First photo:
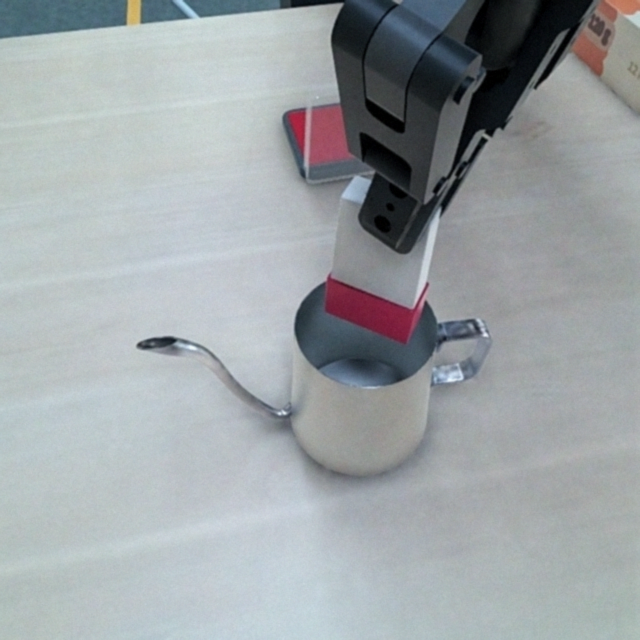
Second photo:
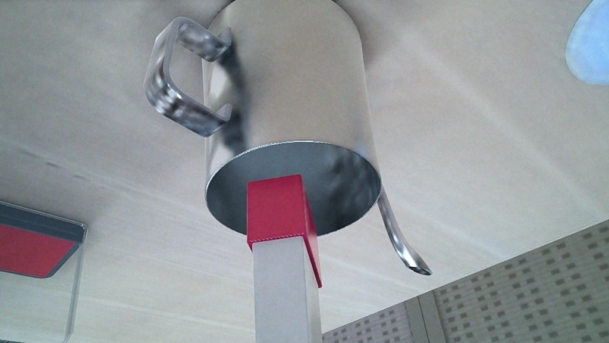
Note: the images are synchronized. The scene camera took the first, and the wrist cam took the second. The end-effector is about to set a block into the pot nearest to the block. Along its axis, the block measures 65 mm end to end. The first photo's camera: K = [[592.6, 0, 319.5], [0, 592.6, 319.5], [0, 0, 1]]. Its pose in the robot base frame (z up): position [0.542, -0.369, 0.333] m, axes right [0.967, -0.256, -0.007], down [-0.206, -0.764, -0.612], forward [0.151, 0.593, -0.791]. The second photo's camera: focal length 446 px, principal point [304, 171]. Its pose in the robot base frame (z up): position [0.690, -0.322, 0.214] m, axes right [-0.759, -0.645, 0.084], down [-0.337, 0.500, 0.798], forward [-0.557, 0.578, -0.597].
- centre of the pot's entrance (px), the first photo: [365, 326]
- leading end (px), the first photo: [372, 313]
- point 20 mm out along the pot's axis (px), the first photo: [368, 296]
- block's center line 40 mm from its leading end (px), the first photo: [383, 250]
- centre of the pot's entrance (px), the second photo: [294, 197]
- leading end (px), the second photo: [284, 210]
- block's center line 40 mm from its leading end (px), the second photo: [291, 322]
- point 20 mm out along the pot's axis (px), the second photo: [298, 247]
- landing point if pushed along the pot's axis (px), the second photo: [284, 197]
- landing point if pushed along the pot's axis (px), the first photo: [371, 321]

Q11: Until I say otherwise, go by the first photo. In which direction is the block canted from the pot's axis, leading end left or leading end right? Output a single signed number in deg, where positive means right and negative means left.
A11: -2

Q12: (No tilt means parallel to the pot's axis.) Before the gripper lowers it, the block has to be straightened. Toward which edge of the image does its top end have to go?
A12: Left

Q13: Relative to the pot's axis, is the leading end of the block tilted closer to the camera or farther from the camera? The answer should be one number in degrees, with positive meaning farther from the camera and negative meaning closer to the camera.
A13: 1

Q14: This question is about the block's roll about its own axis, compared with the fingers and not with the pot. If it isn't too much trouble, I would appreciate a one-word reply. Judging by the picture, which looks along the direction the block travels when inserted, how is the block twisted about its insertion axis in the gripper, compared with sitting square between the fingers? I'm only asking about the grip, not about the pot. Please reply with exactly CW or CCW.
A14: CCW

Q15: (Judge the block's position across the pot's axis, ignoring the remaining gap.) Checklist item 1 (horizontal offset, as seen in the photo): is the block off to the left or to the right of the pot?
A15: Right

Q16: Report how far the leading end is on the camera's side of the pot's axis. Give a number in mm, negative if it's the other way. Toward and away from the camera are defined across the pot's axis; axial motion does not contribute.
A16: -3.0

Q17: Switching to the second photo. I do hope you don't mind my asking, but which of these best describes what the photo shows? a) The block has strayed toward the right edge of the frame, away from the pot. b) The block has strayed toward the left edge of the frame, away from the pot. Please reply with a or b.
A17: b

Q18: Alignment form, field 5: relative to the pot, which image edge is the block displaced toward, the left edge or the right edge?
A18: Left edge
